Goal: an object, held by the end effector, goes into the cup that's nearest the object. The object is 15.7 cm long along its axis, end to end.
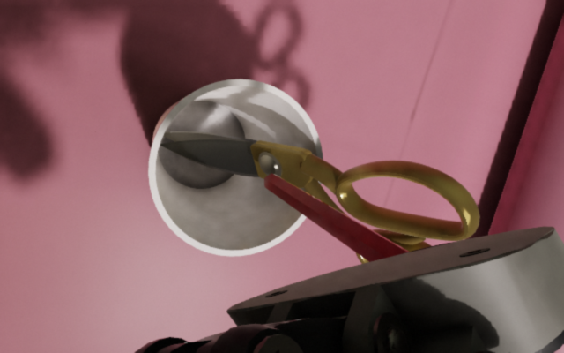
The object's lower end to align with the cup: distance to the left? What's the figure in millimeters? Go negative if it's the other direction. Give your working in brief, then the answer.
Leading end at [272, 182], cup at [240, 170]
Gap along the axis ≈ 0.2 mm
Pushed straight in, it lands at [272, 182]
Its miss has a component of 31.5 px to the right
Scale that way ≈ 2.06 px/mm
Offset = 31.5 / 2.06 = 15.3 mm
Answer: 15.3
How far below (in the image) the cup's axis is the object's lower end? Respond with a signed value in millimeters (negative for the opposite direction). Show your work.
Leading end at [272, 182], cup at [240, 170]
Gap along the axis ≈ 0.2 mm
Pushed straight in, it lands at [272, 182]
Its miss has a component of 13.7 px toward the bottom of the picture
Scale that way ≈ 2.09 px/mm
Offset = 13.7 / 2.09 = 6.6 mm
Answer: 6.6
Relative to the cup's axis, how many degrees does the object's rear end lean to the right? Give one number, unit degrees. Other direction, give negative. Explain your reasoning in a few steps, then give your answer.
Leading end at [272, 182]
50 mm back along its center line: [307, 204]
If it were straight, that would be at [309, 205]
The difference has a component of 2.0 px to the left
At about 2.46 px/mm, that's 2.0 / 2.46 = 0.8 mm
Its rear end leans asin(0.8 / 50) = 1° that way, so its leading end points to the right
Answer: -1
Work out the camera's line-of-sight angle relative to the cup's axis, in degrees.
16
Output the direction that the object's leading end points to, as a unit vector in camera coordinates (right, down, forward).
[-0.29, -0.16, 0.94]
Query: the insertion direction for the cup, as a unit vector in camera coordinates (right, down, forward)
[-0.30, -0.17, 0.94]
